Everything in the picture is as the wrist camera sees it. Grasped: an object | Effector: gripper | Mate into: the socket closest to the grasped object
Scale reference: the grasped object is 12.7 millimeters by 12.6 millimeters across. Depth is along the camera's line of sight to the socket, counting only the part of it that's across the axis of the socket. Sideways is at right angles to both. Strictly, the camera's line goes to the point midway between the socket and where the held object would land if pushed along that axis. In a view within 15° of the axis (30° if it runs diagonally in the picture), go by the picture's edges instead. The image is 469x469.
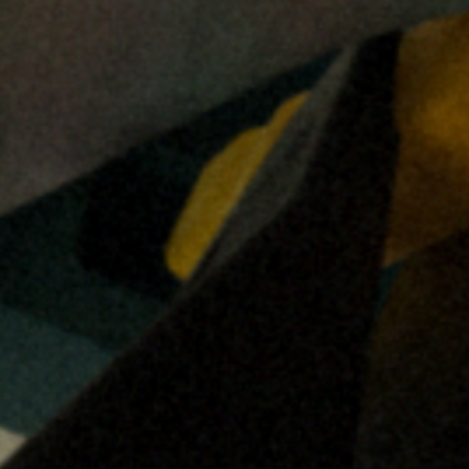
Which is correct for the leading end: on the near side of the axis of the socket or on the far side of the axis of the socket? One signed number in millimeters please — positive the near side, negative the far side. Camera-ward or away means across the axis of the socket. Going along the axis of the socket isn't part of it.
-3.5
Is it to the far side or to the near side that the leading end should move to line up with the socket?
Near side
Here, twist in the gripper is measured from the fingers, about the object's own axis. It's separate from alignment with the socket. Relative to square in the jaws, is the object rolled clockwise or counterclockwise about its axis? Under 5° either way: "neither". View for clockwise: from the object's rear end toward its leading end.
neither
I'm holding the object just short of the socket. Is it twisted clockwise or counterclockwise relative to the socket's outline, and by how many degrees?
Clockwise, 8 degrees.
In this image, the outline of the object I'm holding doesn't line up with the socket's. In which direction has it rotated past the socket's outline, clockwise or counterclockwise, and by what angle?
Clockwise, 8°.
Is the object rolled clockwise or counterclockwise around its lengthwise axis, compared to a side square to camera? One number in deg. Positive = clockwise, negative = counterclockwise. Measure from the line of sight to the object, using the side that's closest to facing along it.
-33
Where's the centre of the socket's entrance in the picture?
[161, 221]
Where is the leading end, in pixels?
[226, 243]
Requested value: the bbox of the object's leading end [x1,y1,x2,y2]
[150, 160, 299, 327]
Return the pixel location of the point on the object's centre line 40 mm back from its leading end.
[430, 133]
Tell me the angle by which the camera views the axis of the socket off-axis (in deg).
25°
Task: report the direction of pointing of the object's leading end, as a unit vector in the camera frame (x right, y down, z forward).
[-0.43, 0.30, 0.85]
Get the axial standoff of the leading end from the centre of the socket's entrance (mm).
2.0 mm
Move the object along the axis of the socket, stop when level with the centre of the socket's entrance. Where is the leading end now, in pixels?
[217, 248]
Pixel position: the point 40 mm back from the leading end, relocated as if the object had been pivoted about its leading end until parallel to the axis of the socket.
[431, 131]
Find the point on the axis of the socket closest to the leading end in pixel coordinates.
[169, 216]
